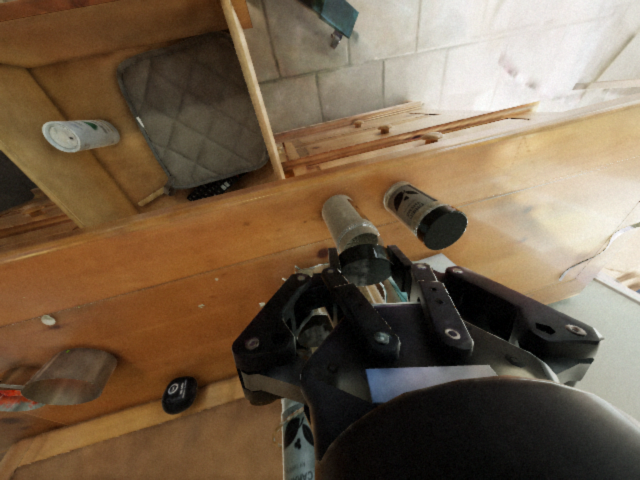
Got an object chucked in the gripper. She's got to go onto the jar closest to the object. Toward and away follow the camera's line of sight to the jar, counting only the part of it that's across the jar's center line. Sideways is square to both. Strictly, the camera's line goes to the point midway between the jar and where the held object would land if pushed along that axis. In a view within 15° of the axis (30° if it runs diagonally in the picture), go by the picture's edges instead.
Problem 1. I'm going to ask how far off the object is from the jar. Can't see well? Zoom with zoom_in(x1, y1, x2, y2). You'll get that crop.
zoom_in(300, 200, 400, 300)
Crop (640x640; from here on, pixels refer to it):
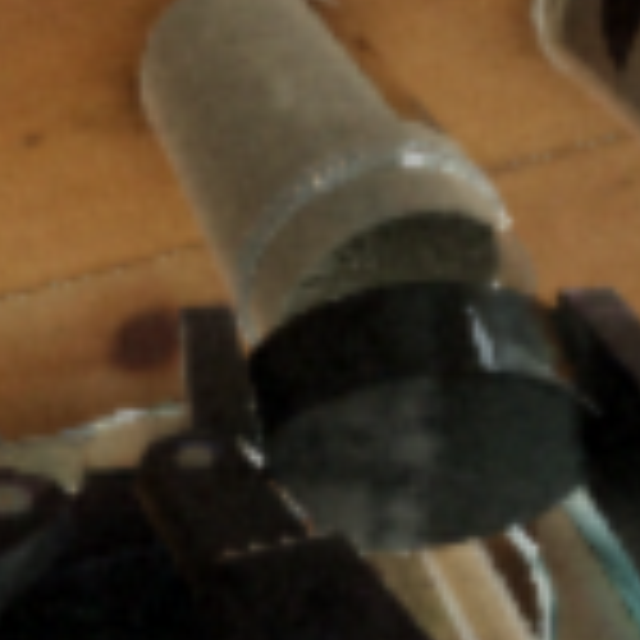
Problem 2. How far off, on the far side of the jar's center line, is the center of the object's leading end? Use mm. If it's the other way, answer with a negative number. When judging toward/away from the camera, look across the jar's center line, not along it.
-11
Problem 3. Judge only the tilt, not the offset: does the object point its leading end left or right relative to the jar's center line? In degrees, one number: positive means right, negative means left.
+17
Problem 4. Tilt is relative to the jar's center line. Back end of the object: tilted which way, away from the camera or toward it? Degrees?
Away from the camera, 10°
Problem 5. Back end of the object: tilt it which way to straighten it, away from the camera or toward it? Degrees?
Toward the camera, 10°
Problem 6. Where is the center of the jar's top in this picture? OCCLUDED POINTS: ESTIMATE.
(405, 322)
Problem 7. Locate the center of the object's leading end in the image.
(404, 385)
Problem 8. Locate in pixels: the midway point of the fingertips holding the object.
(389, 362)
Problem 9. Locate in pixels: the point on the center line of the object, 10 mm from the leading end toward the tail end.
(417, 454)
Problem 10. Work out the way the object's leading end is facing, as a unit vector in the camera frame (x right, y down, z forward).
[-0.02, -0.78, 0.63]
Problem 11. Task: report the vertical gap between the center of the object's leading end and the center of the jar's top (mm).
21 mm
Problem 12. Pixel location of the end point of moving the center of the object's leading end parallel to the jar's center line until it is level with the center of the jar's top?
(348, 291)
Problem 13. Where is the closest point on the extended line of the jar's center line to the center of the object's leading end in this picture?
(464, 416)
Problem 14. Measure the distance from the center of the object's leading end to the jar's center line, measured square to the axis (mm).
11 mm
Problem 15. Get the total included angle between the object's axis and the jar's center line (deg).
19 degrees
